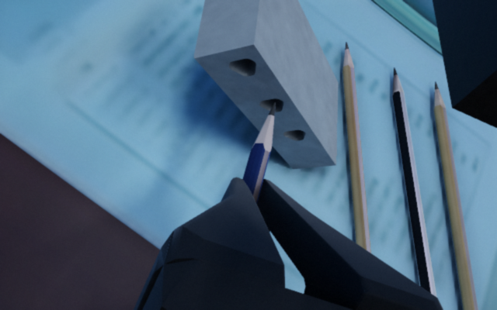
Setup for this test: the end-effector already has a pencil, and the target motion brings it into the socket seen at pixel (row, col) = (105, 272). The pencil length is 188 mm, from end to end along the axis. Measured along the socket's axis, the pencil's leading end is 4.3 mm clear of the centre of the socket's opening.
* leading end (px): (275, 102)
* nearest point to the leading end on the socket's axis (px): (271, 114)
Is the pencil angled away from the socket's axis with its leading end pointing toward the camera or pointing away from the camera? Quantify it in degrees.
toward, 0.7°
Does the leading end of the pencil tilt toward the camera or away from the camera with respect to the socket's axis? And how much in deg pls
toward, 0.7°
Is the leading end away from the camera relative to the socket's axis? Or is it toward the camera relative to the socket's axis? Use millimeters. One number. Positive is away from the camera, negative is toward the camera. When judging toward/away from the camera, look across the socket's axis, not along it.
-9
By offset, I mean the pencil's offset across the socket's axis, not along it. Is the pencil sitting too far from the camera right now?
No
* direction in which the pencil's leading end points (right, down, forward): [0.25, -0.88, 0.40]
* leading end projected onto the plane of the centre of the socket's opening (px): (275, 92)
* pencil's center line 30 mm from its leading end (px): (254, 177)
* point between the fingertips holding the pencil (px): (244, 193)
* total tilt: 8.4°
